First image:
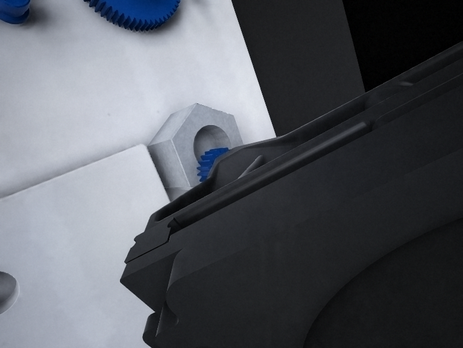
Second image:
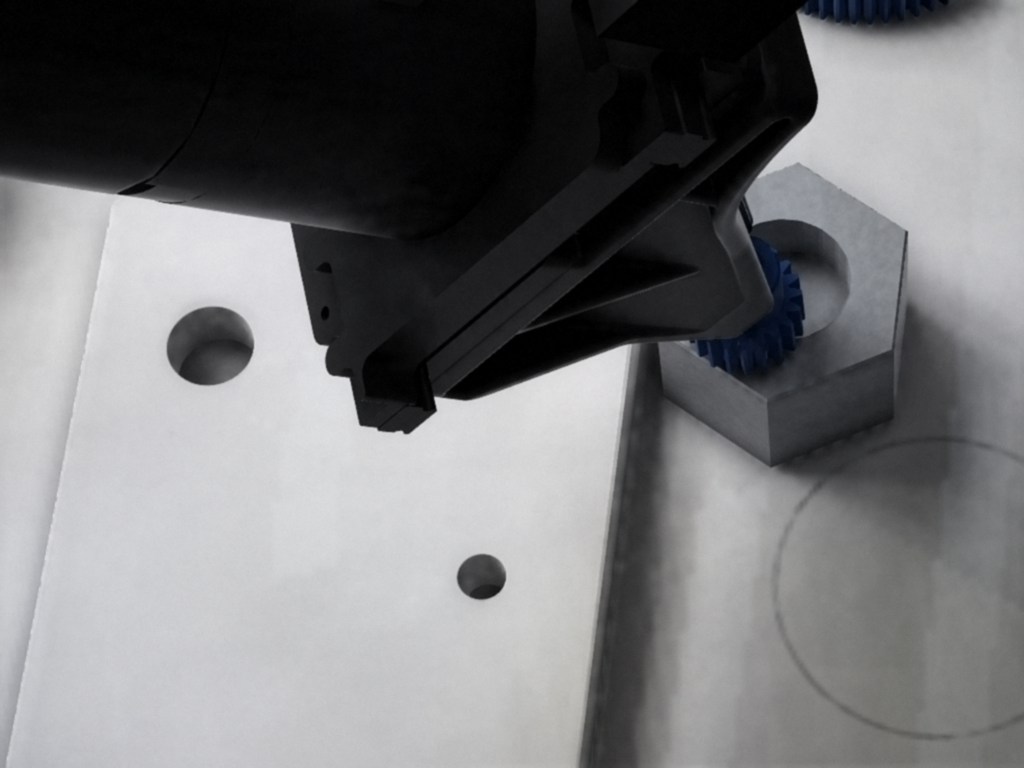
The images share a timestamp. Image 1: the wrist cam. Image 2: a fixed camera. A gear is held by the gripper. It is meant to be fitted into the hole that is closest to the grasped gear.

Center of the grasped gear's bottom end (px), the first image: (214, 169)
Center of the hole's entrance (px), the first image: (213, 148)
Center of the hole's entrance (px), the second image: (782, 279)
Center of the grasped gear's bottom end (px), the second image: (745, 321)
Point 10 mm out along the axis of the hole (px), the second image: (781, 254)
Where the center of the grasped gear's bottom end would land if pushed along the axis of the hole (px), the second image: (745, 326)
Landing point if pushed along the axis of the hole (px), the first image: (212, 170)

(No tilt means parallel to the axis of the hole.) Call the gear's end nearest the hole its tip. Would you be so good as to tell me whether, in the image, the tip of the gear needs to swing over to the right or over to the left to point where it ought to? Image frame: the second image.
It needs to swing 2° over to the left.

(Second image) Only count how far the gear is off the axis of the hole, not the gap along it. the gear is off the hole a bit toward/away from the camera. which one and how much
toward, 9 mm

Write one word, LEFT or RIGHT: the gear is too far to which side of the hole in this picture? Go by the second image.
LEFT
